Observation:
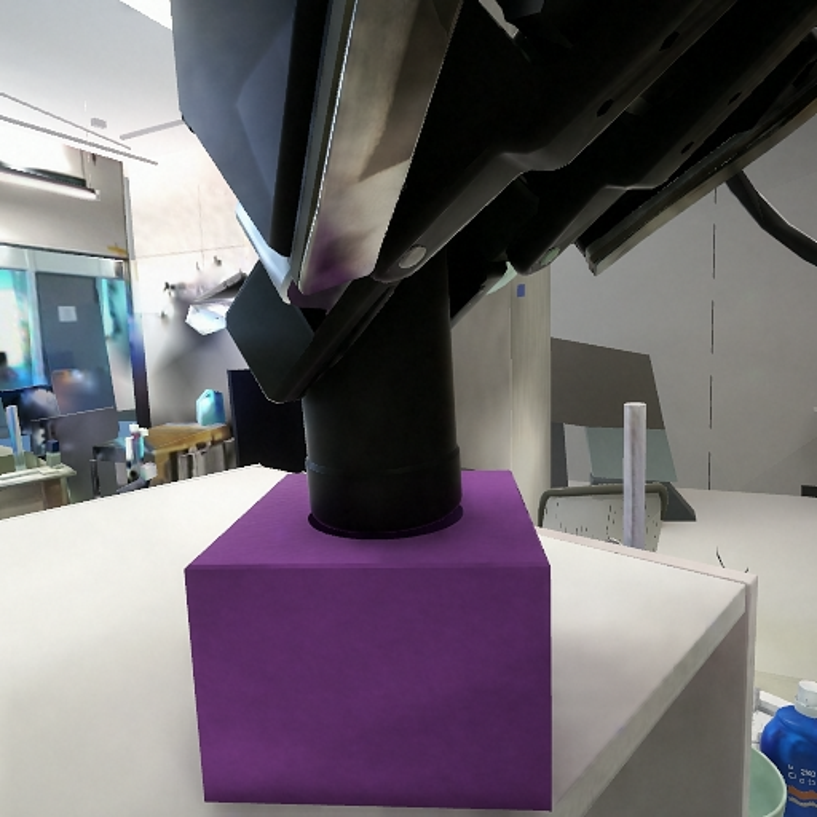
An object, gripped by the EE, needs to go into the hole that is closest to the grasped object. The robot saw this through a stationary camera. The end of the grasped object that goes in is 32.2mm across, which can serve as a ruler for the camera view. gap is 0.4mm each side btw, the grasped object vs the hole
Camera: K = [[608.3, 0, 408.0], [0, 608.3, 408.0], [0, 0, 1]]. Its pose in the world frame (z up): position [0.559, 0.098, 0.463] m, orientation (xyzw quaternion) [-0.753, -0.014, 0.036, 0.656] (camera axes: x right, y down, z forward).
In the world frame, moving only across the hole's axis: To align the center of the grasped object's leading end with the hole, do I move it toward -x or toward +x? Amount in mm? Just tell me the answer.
-x, 0.3 mm
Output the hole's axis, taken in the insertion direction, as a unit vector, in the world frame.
[0.00, 0.00, -1.00]
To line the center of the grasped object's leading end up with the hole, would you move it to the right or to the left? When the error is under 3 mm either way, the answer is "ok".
ok
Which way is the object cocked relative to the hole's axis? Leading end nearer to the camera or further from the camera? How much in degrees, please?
further, 3°
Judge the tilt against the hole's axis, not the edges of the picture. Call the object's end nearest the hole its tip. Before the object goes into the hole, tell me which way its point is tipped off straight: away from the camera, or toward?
Away
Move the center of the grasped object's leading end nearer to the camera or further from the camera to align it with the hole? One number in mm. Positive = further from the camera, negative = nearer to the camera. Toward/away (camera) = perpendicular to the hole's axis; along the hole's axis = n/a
0.2
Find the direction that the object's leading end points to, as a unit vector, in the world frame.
[0.03, 0.05, -1.00]
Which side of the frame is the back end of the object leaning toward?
Left
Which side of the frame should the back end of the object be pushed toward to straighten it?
Right
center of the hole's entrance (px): (386, 512)
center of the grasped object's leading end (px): (387, 507)
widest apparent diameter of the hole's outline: 156 px
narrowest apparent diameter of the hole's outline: 48 px
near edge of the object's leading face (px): (388, 536)
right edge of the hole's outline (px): (463, 508)
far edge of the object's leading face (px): (386, 485)
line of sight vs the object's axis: 71°
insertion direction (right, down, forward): [0.04, 0.99, 0.14]
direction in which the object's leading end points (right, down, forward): [0.07, 0.98, 0.18]
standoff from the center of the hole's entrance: 1.0 mm
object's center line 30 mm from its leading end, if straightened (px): (381, 365)
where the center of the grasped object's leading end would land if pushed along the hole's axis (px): (387, 512)
